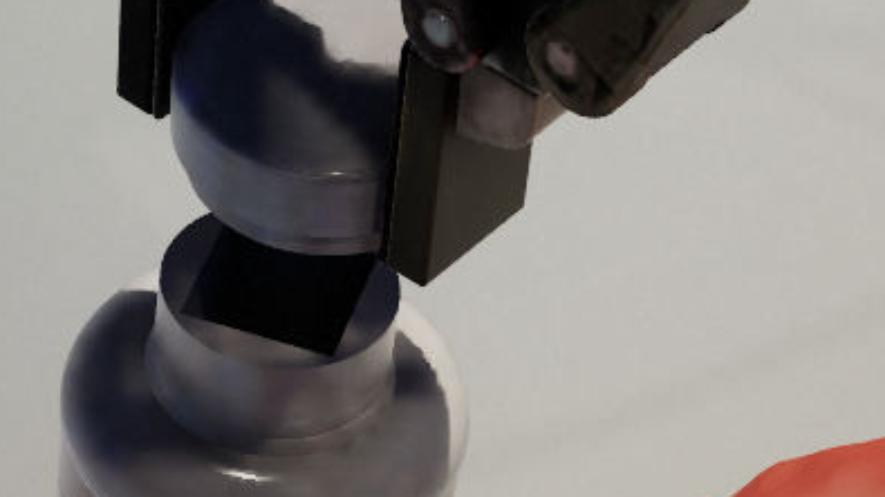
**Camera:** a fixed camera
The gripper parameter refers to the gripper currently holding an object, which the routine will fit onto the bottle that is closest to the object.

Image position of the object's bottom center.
(323, 154)
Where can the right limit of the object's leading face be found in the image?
(461, 168)
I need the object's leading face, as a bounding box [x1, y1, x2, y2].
[183, 59, 462, 254]
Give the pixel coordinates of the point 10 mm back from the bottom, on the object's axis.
(326, 99)
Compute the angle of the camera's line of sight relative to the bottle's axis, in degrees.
46
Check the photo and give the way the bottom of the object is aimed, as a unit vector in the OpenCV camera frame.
[-0.08, 0.68, 0.72]
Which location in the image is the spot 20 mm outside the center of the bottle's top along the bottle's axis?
(294, 171)
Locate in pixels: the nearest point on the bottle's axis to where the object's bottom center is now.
(292, 183)
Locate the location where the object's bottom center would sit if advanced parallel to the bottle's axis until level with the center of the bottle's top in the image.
(310, 253)
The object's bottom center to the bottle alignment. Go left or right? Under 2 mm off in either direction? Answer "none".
left
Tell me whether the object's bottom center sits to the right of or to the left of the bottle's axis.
right
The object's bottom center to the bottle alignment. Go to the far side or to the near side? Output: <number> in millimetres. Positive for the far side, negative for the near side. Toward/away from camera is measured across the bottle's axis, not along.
-6.2
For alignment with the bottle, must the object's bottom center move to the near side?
yes
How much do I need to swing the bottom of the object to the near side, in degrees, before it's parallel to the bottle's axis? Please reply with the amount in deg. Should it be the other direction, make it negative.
2
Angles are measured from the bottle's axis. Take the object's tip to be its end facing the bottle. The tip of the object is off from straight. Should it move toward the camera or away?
toward
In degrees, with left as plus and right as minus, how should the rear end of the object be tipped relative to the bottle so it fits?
-2°
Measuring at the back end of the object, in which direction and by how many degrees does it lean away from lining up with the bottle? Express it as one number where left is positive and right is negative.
+2°
